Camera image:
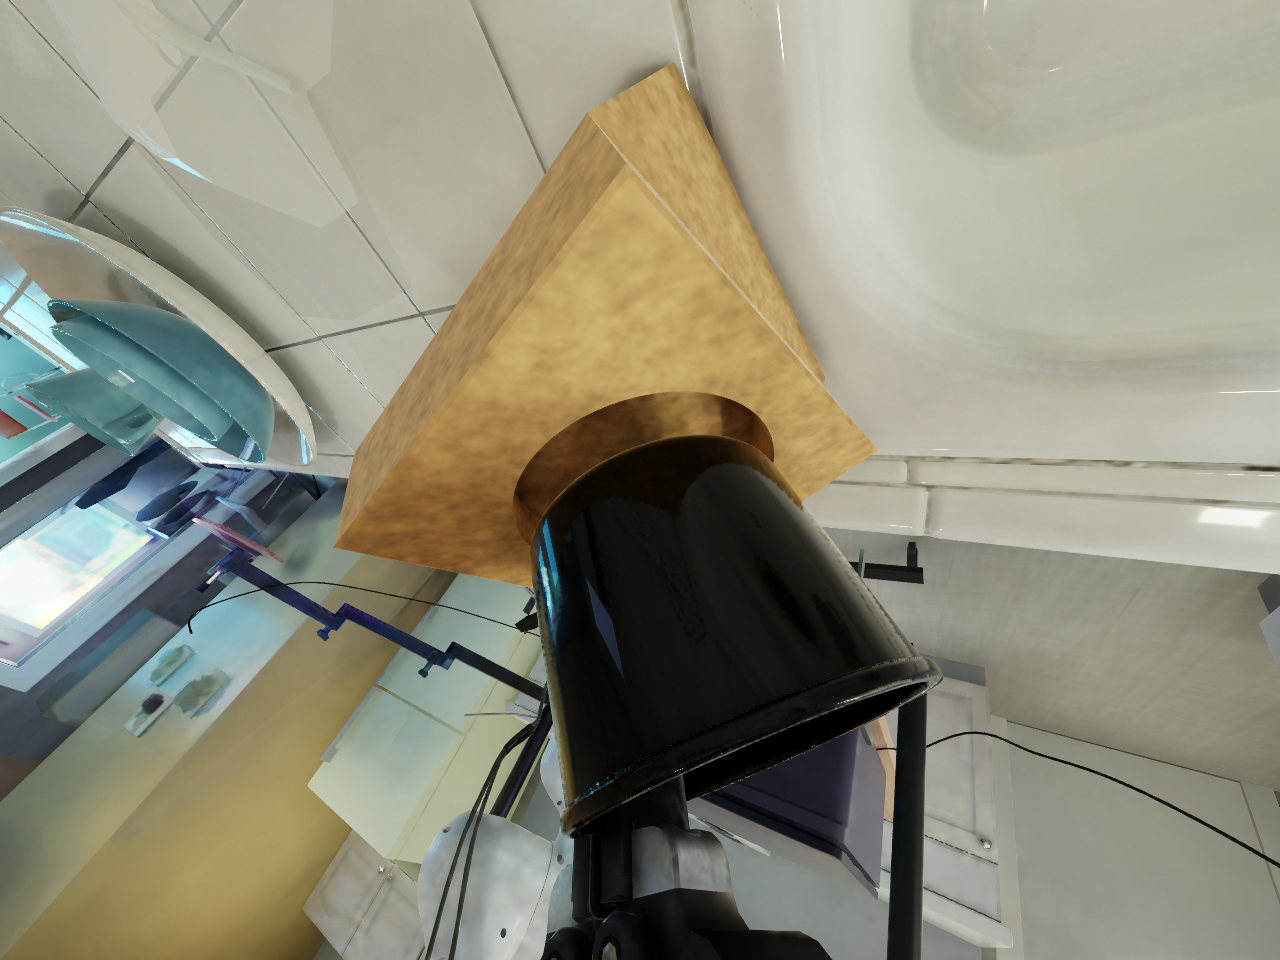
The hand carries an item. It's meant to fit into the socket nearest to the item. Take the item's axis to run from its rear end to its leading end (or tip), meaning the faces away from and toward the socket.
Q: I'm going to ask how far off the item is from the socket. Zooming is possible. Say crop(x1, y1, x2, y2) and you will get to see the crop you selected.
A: crop(270, 250, 890, 870)
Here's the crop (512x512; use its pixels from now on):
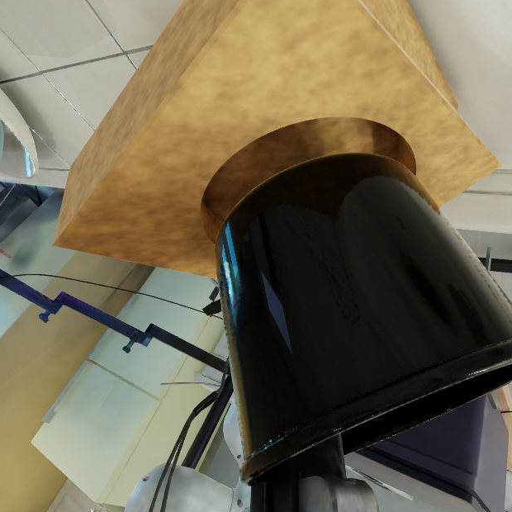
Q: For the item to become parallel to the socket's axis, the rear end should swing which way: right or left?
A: left
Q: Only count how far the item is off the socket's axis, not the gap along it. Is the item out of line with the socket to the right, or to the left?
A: left
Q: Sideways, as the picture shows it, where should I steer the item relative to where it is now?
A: Further right
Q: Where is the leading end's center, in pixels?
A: (317,223)
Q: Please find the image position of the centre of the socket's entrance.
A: (313,205)
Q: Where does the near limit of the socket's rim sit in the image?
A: (286,125)
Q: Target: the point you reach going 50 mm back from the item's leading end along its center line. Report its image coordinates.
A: (381,376)
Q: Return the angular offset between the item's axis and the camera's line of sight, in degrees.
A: 58°
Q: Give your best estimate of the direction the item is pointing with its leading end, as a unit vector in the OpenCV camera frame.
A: [-0.31, -0.72, 0.62]
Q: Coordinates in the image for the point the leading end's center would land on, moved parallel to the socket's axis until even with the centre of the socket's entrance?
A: (311,205)
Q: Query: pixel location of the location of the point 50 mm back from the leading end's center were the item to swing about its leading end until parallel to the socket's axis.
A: (369,380)
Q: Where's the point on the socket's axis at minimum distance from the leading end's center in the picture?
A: (319,223)
